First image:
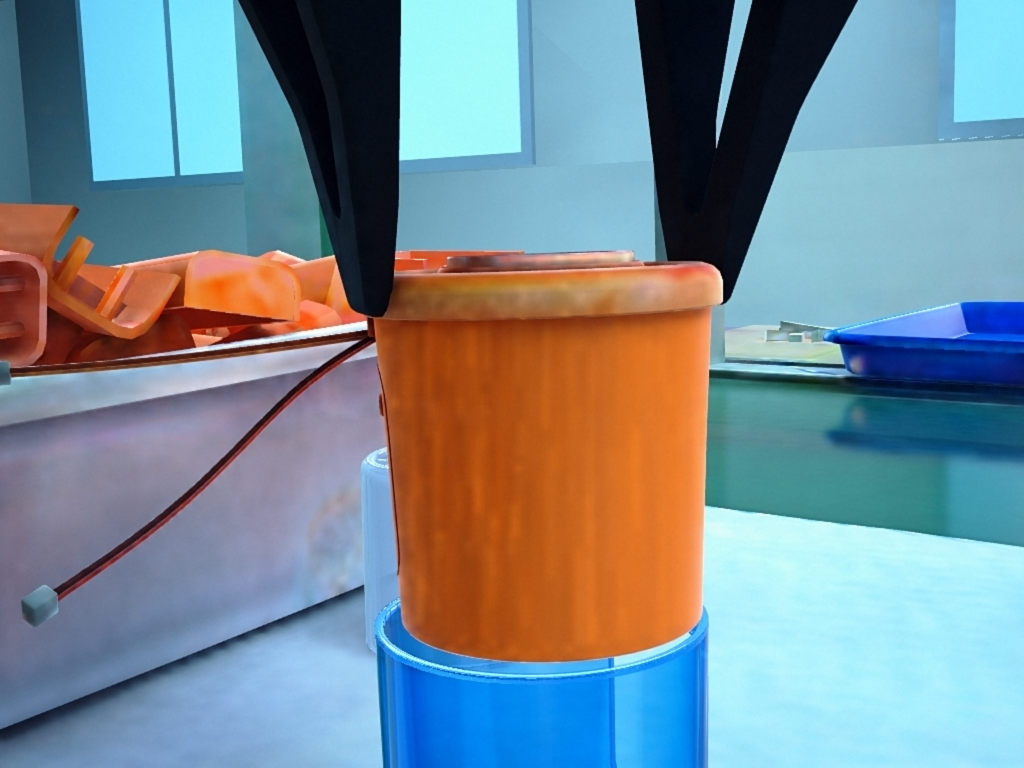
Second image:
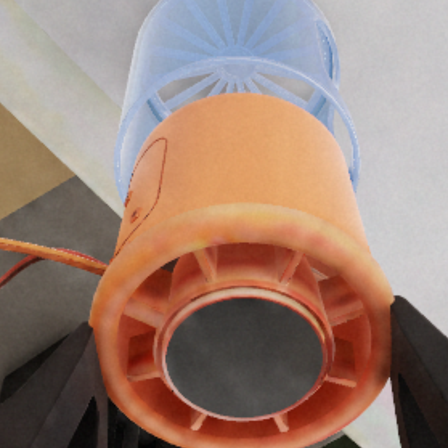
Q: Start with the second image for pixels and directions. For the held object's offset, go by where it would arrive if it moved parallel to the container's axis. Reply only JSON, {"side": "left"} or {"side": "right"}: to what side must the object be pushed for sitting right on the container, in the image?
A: {"side": "left"}
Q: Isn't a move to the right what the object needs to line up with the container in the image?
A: No
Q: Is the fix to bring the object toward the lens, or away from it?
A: Toward the lens, 4.2 mm.
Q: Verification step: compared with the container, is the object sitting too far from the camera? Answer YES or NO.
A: YES
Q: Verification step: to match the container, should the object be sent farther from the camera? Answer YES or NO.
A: NO
